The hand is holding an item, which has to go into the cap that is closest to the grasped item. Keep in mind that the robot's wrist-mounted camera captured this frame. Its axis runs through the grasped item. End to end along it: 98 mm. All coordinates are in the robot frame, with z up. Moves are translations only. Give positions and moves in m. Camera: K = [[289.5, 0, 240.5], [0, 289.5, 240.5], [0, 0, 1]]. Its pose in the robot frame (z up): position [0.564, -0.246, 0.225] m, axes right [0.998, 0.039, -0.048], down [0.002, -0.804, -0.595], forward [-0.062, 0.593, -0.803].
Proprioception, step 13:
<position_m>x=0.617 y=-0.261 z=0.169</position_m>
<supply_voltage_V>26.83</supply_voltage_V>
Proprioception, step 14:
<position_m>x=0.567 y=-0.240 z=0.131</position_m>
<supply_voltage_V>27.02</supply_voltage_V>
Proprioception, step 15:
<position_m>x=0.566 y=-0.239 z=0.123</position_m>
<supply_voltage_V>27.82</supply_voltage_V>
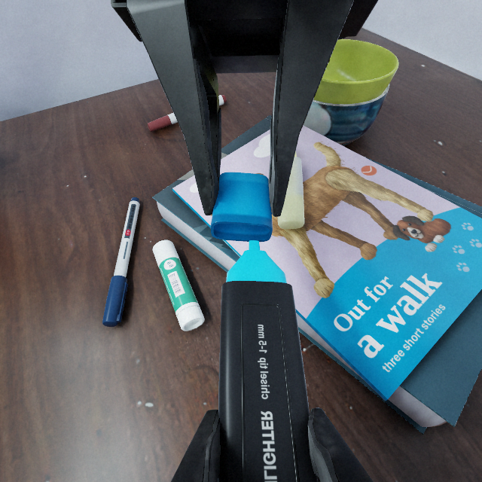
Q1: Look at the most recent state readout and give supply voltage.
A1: 27.82 V
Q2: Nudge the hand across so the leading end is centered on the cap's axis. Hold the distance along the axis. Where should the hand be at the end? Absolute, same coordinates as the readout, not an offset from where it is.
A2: x=0.561 y=-0.239 z=0.127
